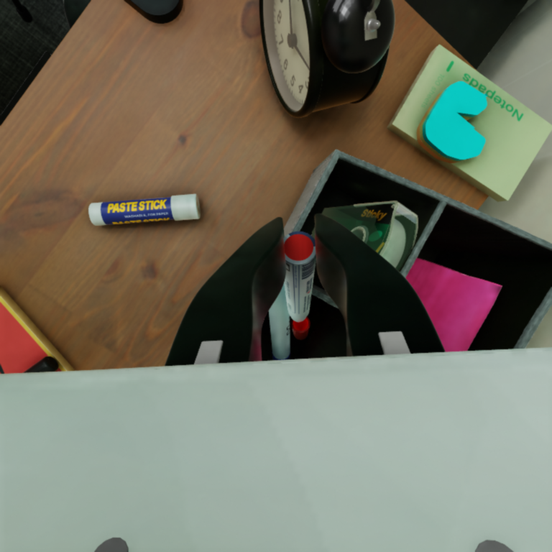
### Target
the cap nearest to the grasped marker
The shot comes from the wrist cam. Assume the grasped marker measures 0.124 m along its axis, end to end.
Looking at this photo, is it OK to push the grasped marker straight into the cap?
Yes. It's lined up and straight, so push it straight in.
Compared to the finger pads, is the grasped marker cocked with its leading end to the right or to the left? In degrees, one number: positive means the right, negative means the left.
-3
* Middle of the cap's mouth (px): (300, 323)
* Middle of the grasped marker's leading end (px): (298, 320)
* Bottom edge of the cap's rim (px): (300, 330)
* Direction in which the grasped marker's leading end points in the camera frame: [0.06, 0.38, 0.92]
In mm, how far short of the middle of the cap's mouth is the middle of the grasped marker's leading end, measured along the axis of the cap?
Can't tell exactly when looking along the axis: roughly 0 to 18 mm. A side view would help.
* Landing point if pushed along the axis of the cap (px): (298, 322)
